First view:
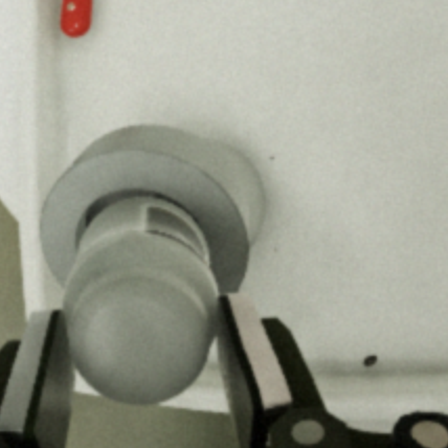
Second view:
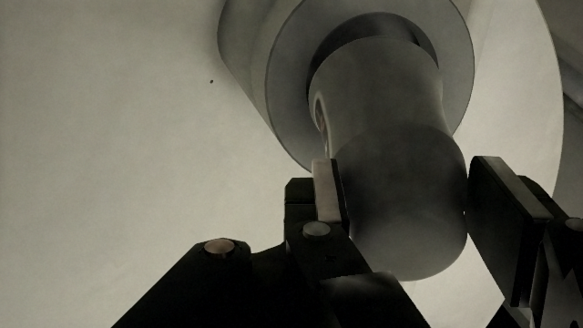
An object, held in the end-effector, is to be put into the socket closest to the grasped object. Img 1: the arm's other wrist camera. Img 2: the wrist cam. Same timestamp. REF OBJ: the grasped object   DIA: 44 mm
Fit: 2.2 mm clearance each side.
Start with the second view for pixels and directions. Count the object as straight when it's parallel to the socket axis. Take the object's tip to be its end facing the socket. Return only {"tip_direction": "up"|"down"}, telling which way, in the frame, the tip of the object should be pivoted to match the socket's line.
{"tip_direction": "down"}

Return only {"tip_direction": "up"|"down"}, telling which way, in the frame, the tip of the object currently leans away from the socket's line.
{"tip_direction": "up"}

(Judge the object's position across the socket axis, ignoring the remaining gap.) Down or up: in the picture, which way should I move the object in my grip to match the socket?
up

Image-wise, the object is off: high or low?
Low

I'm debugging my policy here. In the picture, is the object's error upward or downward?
Downward

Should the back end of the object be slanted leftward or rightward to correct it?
It should be slanted rightward.

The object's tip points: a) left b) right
b

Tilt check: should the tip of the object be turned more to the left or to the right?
left

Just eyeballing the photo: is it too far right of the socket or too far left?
It's too far left.

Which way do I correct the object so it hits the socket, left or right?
right

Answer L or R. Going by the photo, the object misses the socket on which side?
L
